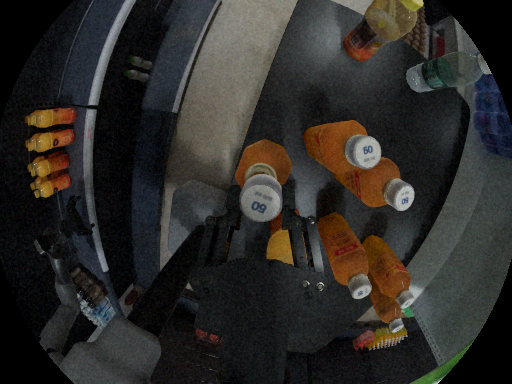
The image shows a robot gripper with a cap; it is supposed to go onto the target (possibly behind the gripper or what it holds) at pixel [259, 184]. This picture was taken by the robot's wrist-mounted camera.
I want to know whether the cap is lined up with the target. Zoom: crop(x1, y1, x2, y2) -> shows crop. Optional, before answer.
crop(210, 140, 310, 240)
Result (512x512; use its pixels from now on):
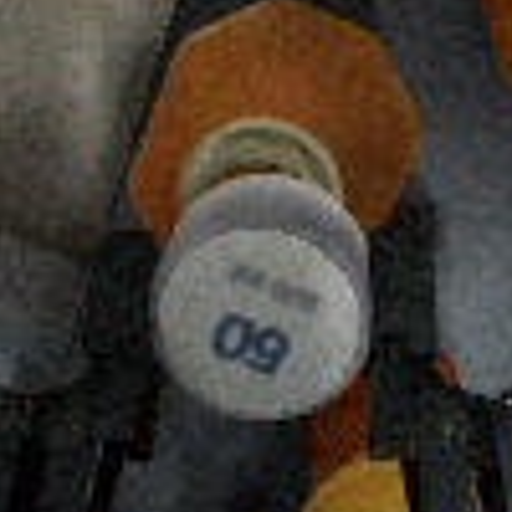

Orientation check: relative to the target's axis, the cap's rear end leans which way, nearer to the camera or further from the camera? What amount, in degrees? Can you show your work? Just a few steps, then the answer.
If it were straight, the cap would be seen about 19° from end-on
It's seen about 21° from end-on
Its rear end leans 21 - 19 = 2° further from the camera, so its leading end points nearer to the camera
Final answer: 2 degrees further

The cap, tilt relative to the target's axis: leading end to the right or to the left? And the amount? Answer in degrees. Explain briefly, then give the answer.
Leading end at (267, 272)
20 mm back along its center line: (259, 323)
If it were straight, that would be at (256, 319)
The difference has a component of 3.6 px to the right
At about 7.26 px/mm, that's 3.6 / 7.26 = 0.5 mm
Its rear end leans asin(0.5 / 20) = 1° that way, so its leading end points to the left
Final answer: 1 degree left

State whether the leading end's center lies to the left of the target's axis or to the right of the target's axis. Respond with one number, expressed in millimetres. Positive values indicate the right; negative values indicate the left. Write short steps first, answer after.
Leading end at (267, 272), target at (251, 226)
Gap along the axis ≈ 22.4 mm
Pushed straight on, it lands at (276, 232)
Its miss has a component of 26.5 px to the right
Scale that way ≈ 5.54 px/mm
Offset = 26.5 / 5.54 = 4.8 mm
Final answer: 4.8

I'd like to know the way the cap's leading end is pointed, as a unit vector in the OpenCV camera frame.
[0.09, -0.34, 0.93]

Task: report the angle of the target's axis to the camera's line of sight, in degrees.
17
